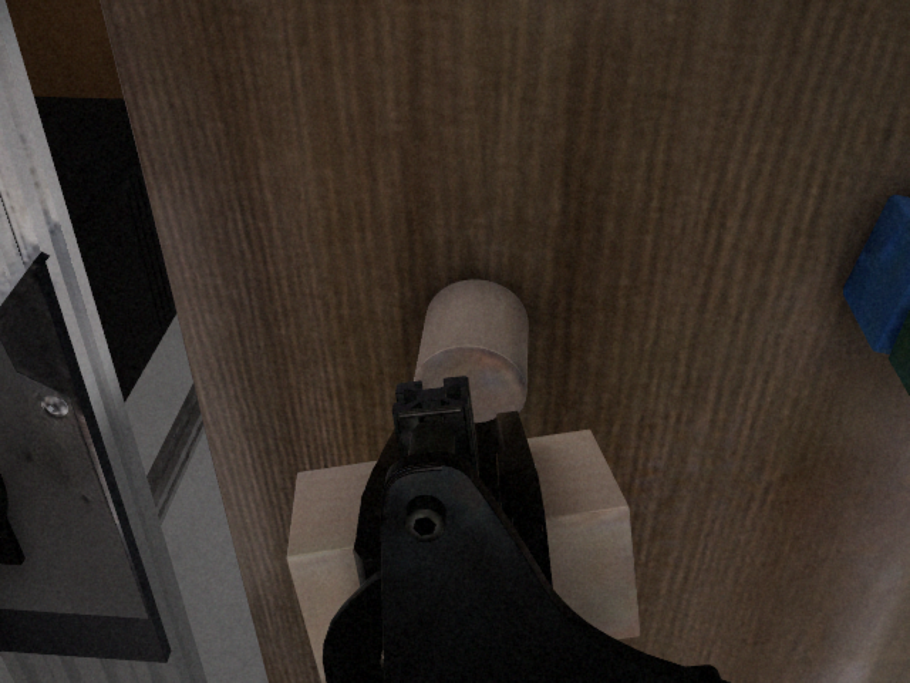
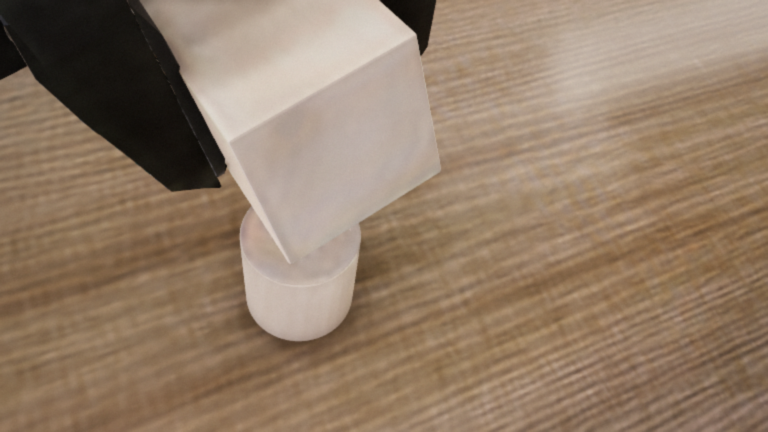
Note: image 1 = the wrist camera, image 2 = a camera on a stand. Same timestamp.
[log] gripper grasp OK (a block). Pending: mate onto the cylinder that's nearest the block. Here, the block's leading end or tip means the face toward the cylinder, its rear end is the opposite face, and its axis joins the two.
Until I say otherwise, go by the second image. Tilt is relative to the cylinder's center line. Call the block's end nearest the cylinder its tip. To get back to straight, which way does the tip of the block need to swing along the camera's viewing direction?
Away from the camera

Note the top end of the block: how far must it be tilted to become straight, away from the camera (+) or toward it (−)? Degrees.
-4°

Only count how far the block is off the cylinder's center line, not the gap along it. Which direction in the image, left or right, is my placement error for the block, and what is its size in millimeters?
Left, 3.0 mm

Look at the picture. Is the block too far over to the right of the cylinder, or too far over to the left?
left

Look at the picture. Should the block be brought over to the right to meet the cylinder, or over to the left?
right

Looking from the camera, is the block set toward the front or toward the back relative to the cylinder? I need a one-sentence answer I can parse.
It is set toward the front.

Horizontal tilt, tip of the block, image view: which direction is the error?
Right

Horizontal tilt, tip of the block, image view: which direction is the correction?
Left
